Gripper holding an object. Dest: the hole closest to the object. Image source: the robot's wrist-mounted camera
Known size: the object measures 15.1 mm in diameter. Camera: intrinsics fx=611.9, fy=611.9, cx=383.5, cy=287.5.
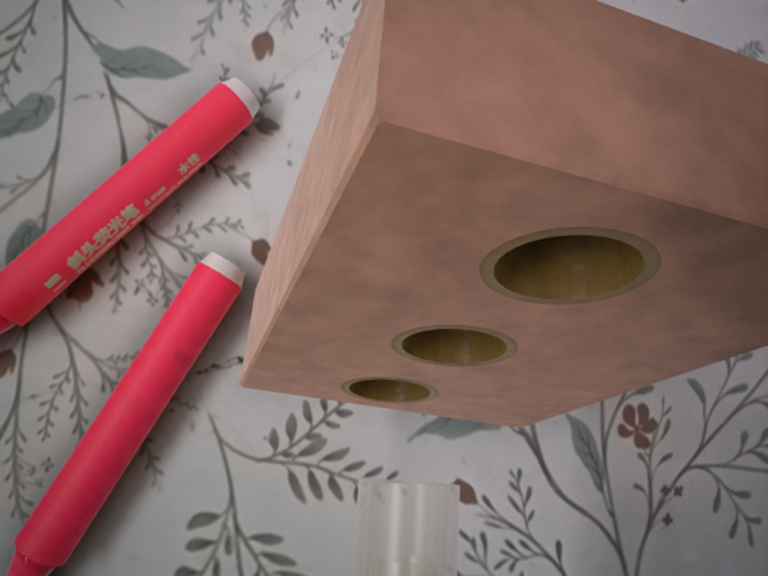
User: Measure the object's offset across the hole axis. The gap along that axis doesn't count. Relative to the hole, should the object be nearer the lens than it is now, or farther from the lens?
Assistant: Farther

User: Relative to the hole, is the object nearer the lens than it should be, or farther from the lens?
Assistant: Nearer

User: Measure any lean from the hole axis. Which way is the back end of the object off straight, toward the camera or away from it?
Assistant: Away from the camera, by 8°.

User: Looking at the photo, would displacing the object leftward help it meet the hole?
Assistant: No

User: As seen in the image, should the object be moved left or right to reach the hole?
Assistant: Right

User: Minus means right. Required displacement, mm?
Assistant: -6.4 mm
